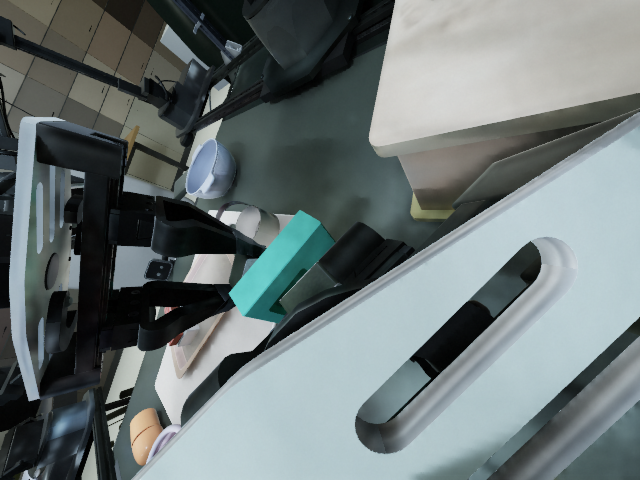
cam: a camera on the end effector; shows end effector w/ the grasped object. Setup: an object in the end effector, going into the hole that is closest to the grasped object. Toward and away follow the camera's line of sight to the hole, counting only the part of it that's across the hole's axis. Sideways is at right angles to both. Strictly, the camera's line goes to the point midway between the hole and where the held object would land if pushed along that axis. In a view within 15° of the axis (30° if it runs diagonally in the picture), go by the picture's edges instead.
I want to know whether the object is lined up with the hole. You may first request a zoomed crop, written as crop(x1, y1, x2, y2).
crop(210, 200, 400, 390)
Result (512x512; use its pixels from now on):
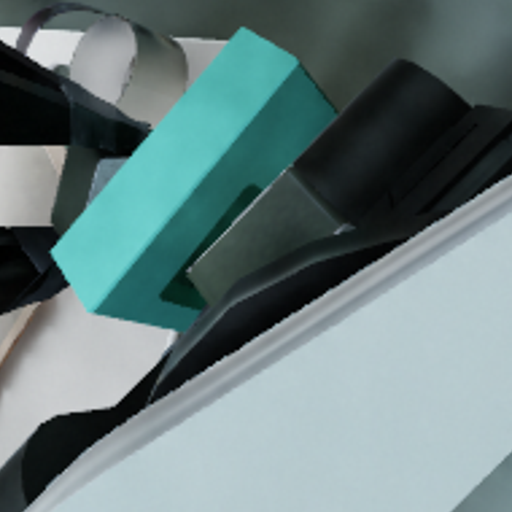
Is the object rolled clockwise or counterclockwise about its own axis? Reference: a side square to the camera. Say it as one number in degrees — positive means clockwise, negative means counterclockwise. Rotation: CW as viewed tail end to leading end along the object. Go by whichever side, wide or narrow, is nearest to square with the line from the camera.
-11.6
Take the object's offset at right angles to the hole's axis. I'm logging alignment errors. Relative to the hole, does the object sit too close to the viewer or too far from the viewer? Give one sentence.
It sits too close to the viewer.
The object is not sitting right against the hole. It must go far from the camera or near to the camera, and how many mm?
Far from the camera, by 17 mm.
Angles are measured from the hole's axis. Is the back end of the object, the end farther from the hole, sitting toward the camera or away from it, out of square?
Away from it
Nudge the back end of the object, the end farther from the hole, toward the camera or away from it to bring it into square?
Toward the camera
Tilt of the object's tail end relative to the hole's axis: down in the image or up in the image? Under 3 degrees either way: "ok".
Down
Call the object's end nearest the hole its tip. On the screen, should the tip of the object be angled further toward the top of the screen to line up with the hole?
No
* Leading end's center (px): [261, 222]
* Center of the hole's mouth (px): [240, 256]
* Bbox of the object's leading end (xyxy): [180, 158, 326, 273]
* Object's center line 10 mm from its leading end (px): [285, 249]
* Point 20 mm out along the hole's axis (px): [283, 300]
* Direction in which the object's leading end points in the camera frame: [-0.65, -0.62, 0.43]
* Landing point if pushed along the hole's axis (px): [243, 205]
